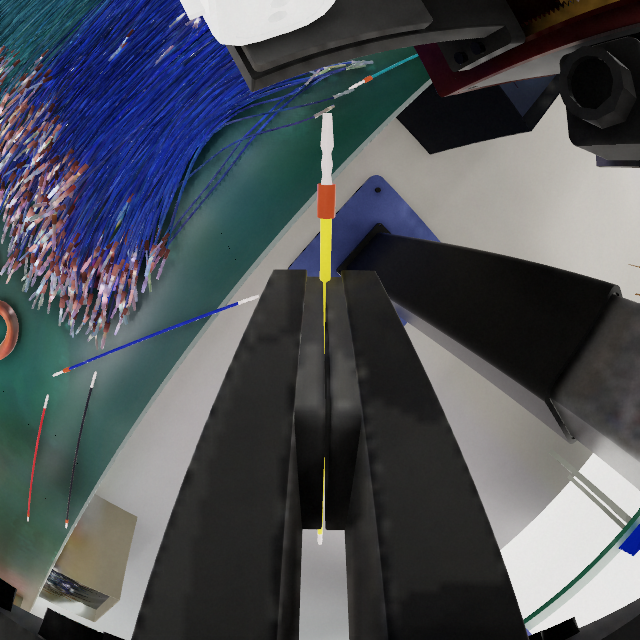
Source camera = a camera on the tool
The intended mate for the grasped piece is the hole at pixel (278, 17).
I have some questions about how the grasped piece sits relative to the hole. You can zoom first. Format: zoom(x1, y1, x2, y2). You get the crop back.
zoom(220, 0, 520, 300)
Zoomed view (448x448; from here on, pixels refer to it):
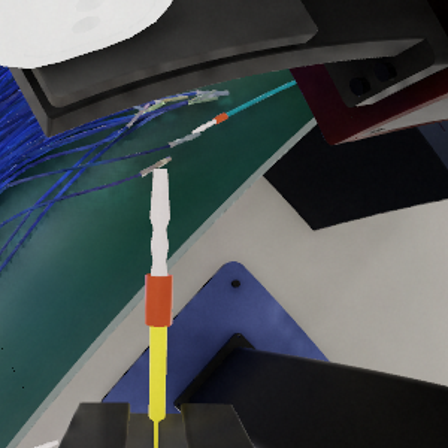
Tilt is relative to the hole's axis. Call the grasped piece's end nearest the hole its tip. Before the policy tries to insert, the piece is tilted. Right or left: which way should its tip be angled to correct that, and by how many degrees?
Left, 26 degrees
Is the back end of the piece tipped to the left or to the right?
left
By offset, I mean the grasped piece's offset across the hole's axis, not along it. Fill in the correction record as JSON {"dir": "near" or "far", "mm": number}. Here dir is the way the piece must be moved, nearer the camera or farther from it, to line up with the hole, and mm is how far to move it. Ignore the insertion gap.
{"dir": "near", "mm": 6.9}
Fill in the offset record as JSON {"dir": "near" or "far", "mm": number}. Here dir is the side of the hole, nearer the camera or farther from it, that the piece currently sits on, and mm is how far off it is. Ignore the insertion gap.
{"dir": "far", "mm": 6.9}
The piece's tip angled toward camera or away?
toward
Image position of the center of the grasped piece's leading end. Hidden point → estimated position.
(160,169)
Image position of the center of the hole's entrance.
(87,26)
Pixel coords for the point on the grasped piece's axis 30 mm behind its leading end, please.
(157,422)
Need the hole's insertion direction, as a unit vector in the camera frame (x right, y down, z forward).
[-0.42, -0.83, -0.36]
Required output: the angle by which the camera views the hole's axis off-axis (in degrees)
61°
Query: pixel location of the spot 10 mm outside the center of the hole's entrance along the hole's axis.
(129,102)
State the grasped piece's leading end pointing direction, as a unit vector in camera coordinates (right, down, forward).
[0.01, -0.86, -0.51]
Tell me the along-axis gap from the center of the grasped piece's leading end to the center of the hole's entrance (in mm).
16.2 mm
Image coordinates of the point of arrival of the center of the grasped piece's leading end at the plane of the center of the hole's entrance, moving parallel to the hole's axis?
(98,52)
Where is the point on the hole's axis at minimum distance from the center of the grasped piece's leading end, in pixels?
(157,156)
